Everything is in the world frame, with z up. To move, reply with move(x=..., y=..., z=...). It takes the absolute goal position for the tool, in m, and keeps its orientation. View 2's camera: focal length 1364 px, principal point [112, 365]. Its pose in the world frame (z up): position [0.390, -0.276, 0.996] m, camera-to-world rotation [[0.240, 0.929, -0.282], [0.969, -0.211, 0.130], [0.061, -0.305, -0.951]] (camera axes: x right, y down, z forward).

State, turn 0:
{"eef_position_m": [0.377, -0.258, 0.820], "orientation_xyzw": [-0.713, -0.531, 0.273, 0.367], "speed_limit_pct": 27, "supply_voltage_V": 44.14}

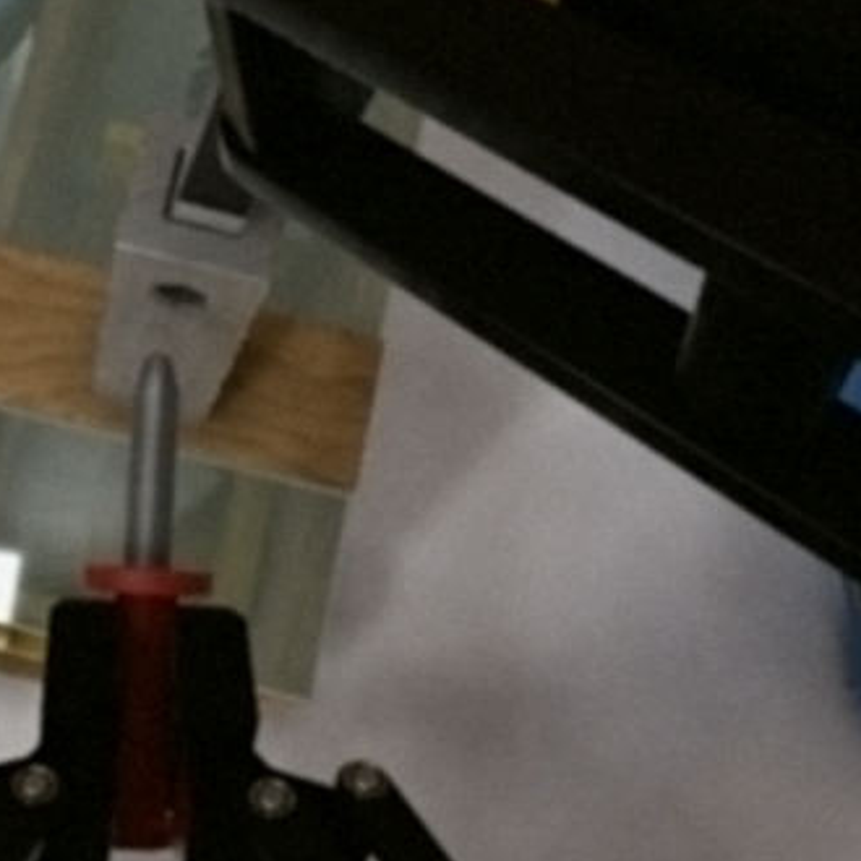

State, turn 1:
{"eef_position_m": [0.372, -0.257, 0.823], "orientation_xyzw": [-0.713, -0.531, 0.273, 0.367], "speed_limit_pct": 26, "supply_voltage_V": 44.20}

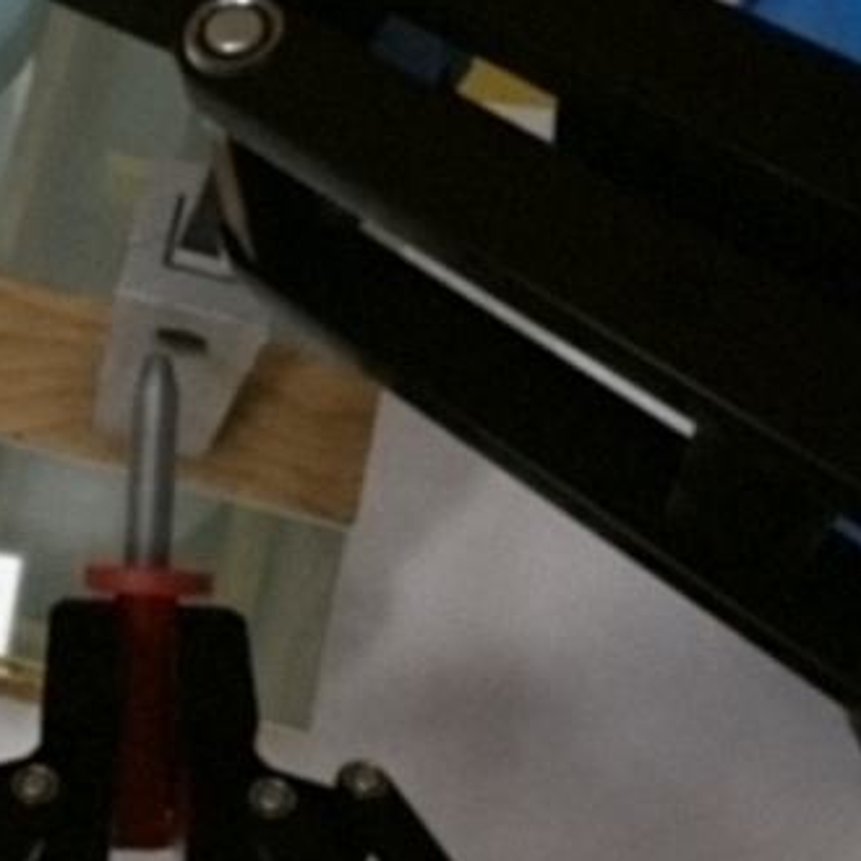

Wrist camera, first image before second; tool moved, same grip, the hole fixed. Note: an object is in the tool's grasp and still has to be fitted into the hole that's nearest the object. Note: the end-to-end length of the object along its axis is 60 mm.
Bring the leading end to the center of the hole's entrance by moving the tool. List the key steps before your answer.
Now at [0.372, -0.257, 0.823]
Move by [-0.003, 0.004, -0.006]
x: 0.372 - 0.003 = 0.369
y: -0.257 + 0.004 = -0.253
z: 0.823 - 0.006 = 0.817
=> move(x=0.369, y=-0.253, z=0.817)
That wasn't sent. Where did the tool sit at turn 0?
[0.377, -0.258, 0.820]
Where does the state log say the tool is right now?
[0.372, -0.257, 0.823]
